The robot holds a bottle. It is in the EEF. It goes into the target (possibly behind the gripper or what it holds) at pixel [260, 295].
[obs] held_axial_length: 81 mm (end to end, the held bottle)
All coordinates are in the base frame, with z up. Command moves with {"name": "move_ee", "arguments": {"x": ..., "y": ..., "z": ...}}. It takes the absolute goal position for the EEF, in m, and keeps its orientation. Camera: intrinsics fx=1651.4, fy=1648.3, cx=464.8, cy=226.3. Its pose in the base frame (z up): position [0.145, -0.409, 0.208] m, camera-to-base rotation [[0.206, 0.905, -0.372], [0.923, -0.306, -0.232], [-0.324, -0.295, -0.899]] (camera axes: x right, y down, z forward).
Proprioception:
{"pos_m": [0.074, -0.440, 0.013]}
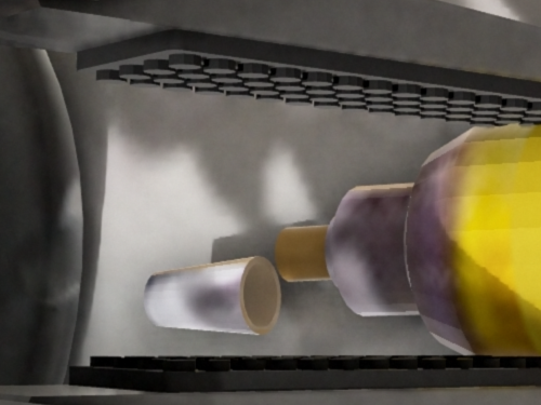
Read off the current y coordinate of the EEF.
-0.440

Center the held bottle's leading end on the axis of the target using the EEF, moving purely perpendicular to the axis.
{"name": "move_ee", "arguments": {"x": 0.080, "y": -0.442, "z": 0.015}}
